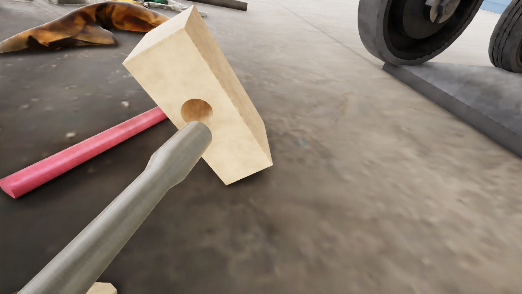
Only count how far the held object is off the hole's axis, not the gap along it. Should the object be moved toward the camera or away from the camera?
away from the camera
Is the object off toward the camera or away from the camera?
toward the camera
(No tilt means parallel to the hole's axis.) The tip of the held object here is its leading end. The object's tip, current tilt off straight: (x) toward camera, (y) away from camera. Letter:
y
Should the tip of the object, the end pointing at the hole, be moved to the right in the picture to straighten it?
No
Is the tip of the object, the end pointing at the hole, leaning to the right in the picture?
Yes
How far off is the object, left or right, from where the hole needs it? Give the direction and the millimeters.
1.6 mm right
